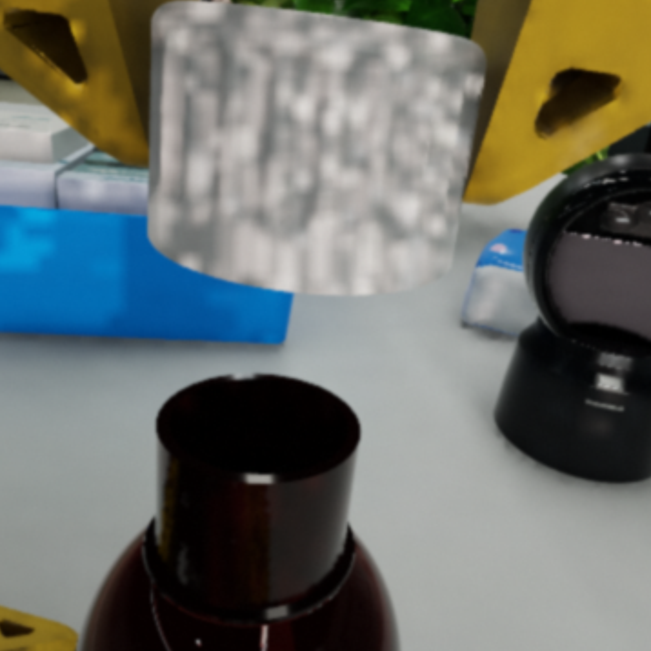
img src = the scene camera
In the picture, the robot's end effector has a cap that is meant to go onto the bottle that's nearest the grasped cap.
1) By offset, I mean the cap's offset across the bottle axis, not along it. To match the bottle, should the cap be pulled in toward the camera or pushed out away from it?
Pushed out
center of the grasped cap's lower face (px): (302, 241)
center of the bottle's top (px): (260, 420)
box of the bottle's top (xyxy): [155, 373, 360, 483]
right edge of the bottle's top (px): (361, 427)
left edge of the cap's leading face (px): (151, 226)
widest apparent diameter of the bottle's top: 205 px
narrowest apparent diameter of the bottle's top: 109 px
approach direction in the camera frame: [-0.11, 0.92, 0.37]
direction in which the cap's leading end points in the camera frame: [-0.12, 0.92, 0.38]
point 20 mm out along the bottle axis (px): (272, 271)
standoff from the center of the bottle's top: 26.0 mm
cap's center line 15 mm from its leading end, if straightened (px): (317, 83)
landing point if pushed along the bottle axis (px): (282, 459)
